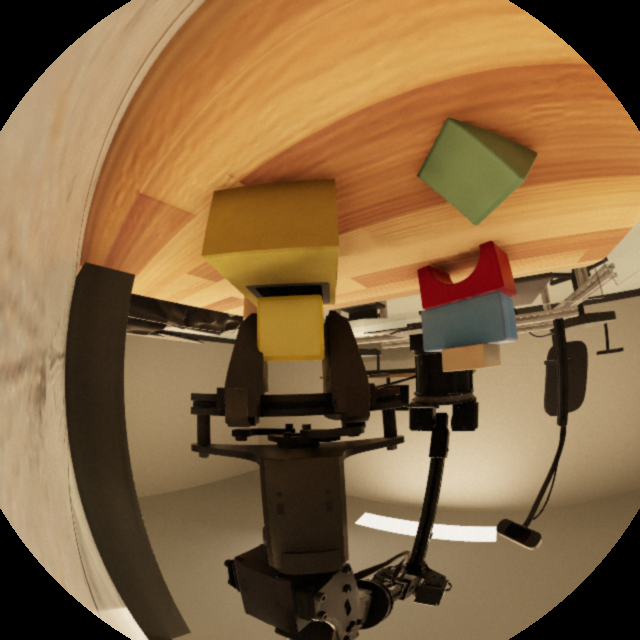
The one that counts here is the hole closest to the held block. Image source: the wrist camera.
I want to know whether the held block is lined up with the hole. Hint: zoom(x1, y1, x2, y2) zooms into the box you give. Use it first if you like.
zoom(200, 250, 340, 390)
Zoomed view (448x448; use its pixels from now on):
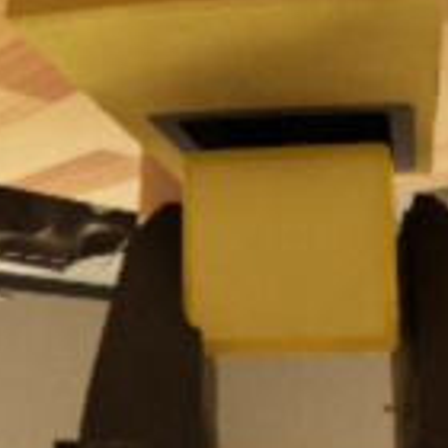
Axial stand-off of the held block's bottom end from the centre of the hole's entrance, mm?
3.1 mm
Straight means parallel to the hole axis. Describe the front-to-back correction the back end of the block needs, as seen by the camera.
Leaning toward the camera
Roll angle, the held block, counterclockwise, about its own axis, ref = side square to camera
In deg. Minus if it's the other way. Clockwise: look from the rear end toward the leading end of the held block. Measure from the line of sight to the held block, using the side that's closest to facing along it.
+8
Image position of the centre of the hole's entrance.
[294, 145]
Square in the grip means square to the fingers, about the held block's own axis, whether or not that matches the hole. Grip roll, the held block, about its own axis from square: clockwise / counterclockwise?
Counterclockwise
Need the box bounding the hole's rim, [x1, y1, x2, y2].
[174, 111, 394, 172]
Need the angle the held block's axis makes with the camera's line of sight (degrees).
78°
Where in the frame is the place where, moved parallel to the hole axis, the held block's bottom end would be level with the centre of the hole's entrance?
[298, 145]
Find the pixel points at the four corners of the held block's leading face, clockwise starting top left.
[181, 148], [389, 139], [395, 177], [226, 184]
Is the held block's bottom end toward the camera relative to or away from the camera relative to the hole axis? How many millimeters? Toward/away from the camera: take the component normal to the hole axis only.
Toward, 0.3 mm
